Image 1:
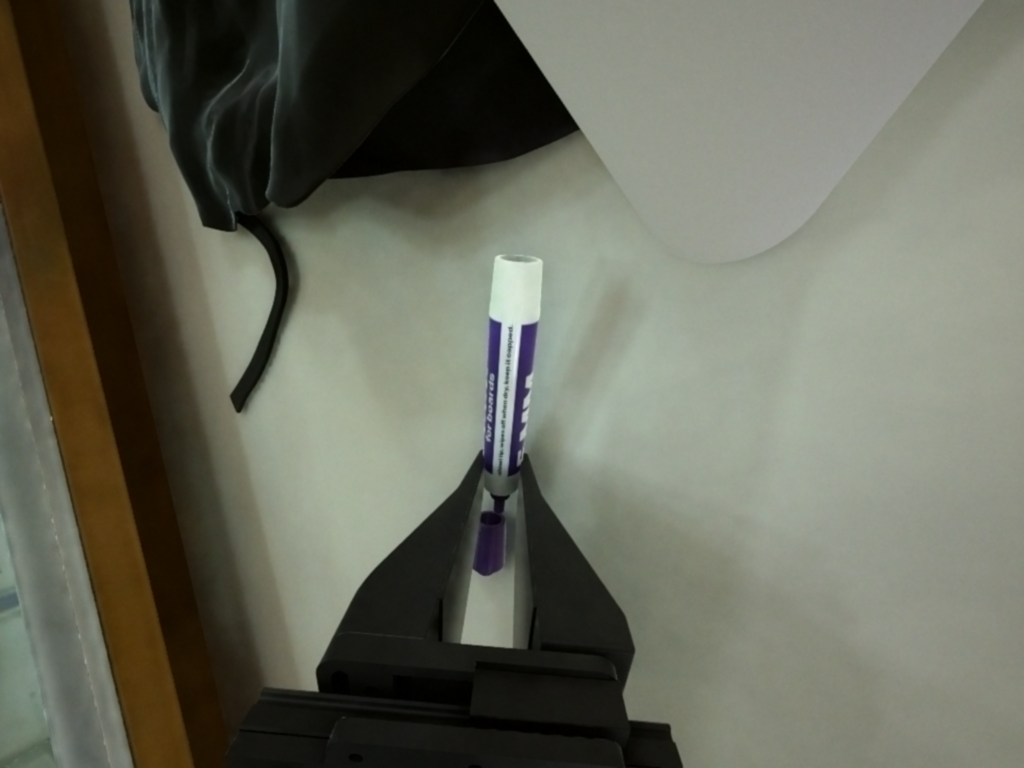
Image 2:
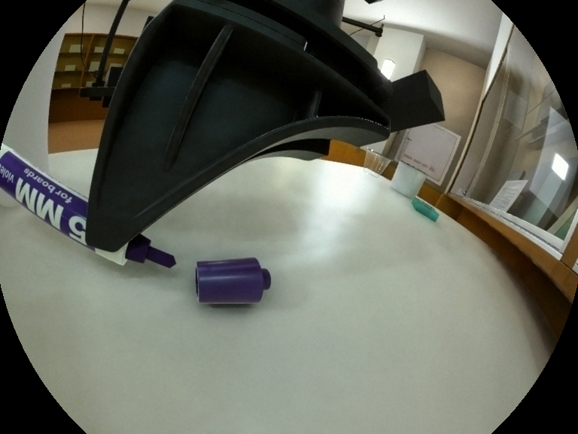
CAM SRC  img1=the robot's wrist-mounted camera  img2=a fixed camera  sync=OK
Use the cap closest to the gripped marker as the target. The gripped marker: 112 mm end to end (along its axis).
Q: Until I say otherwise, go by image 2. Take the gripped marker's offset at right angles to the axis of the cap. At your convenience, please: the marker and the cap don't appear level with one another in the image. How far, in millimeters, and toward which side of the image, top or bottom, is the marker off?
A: Toward the top, 6.7 mm

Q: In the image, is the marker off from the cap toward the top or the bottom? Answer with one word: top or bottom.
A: top

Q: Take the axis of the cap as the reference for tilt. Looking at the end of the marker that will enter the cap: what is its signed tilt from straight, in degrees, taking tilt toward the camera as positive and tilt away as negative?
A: -6.6°

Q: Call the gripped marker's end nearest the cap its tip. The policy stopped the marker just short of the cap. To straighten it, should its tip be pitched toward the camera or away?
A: Its tip should be pitched toward the camera.

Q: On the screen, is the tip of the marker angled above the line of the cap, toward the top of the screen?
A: No

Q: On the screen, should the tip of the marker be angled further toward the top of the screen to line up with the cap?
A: Yes

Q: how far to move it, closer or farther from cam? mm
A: closer, 1.8 mm

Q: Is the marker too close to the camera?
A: No.
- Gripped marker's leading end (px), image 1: (498, 512)
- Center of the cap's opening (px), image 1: (490, 518)
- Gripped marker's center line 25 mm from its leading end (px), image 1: (501, 472)
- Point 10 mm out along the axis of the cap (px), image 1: (491, 499)
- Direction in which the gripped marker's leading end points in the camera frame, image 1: [-0.07, 0.87, 0.49]
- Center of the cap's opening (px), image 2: (196, 282)
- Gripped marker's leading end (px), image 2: (176, 263)
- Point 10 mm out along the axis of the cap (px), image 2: (169, 282)
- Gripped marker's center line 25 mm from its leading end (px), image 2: (116, 238)
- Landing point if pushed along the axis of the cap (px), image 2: (195, 264)
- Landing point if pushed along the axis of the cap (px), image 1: (497, 526)

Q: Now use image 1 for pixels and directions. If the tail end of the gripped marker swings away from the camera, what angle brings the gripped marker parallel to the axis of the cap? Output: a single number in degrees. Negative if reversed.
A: 19.5

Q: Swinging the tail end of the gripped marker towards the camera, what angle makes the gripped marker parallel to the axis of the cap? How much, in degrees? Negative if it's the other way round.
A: -19.5
